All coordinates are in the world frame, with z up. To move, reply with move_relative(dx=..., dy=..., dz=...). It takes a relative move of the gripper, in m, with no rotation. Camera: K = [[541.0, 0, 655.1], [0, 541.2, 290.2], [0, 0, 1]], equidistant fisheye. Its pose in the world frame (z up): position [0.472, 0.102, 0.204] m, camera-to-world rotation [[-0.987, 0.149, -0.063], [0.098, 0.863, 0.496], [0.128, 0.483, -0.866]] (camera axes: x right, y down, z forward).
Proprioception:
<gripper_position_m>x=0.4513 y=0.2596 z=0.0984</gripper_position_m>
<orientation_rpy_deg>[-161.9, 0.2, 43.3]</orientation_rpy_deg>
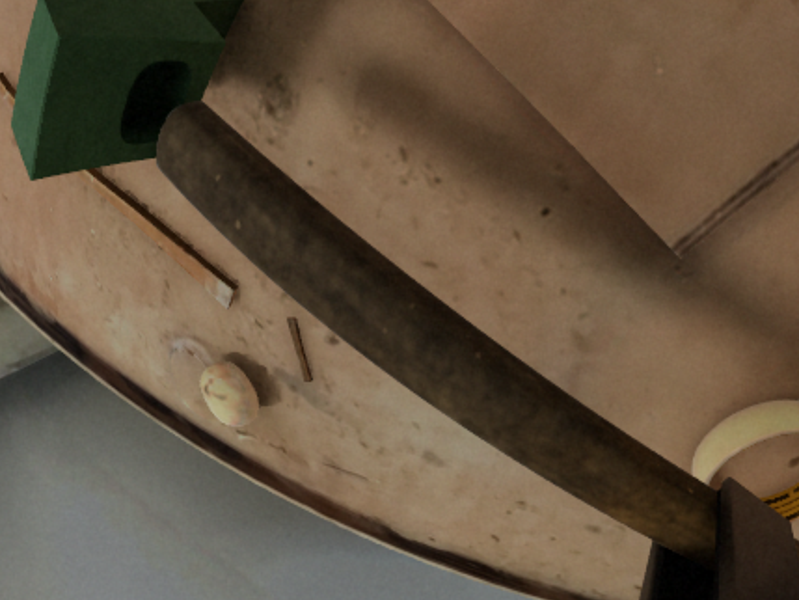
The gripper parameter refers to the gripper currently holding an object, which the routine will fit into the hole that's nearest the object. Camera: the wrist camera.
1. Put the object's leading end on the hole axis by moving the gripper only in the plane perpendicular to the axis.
move_relative(dx=-0.0009, dy=-0.0022, dz=0.0028)

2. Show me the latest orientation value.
[-161.9, 0.2, 43.3]
